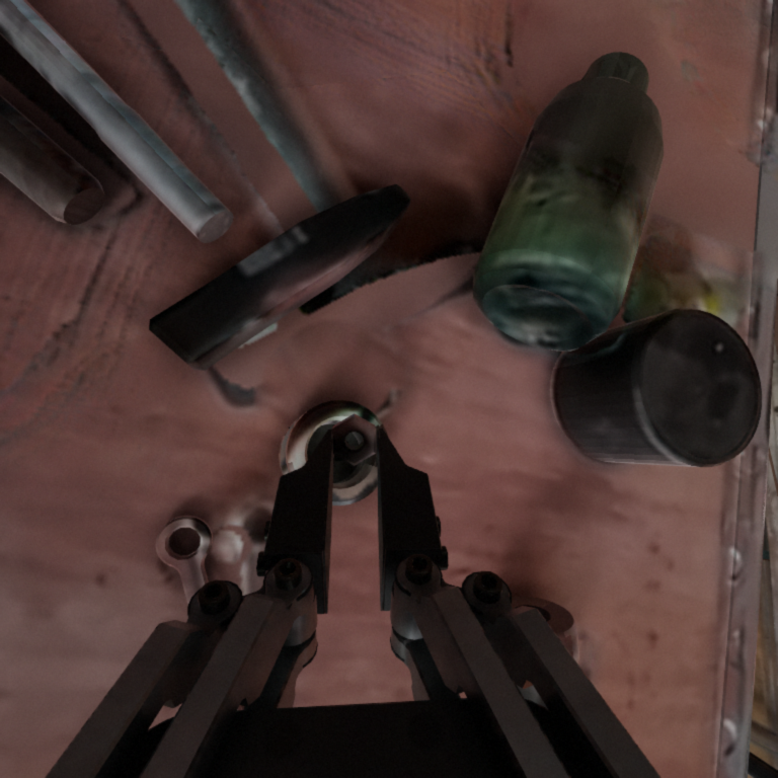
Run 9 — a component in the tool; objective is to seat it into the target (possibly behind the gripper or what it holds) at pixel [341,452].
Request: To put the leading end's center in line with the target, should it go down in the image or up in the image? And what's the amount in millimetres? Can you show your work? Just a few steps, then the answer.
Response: Leading end at (354, 436), target at (341, 452)
Gap along the axis ≈ 11.3 mm
Pushed straight in, it lands at (347, 437)
Its miss has a component of 14.8 px up in the image
Scale that way ≈ 2.79 px/mm
Offset = 14.8 / 2.79 = 5.3 mm
Answer: 5.3 mm down
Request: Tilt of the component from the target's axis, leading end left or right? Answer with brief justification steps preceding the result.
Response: Leading end at (354, 436)
10 mm back along its center line: (354, 441)
If it were straight, that would be at (361, 436)
The difference has a component of 6.5 px left
At about 3.08 px/mm, that's 6.5 / 3.08 = 2.1 mm
Its tail end leans asin(2.1 / 10) = 12° that way, so its leading end points right
Answer: right
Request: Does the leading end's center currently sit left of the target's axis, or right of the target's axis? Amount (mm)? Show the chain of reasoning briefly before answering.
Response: Leading end at (354, 436), target at (341, 452)
Gap along the axis ≈ 11.3 mm
Pushed straight in, it lands at (347, 437)
Its miss has a component of 6.3 px right
Scale that way ≈ 2.73 px/mm
Offset = 6.3 / 2.73 = 2.3 mm
Answer: 2.3 mm right
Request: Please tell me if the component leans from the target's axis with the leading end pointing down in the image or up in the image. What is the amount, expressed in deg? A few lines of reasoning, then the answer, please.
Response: Leading end at (354, 436)
10 mm back along its center line: (354, 441)
If it were straight, that would be at (361, 436)
The difference has a component of 5.0 px down in the image
At about 3.17 px/mm, that's 5.0 / 3.17 = 1.6 mm
Its tail end leans asin(1.6 / 10) = 9° that way, so its leading end points up in the image
Answer: 9° up
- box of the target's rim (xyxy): [305, 417, 375, 487]
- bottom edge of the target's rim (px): (340, 488)
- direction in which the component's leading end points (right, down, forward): [-0.07, -0.03, 1.00]
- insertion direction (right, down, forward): [-0.28, 0.12, 0.95]
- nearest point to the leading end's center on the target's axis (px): (347, 452)
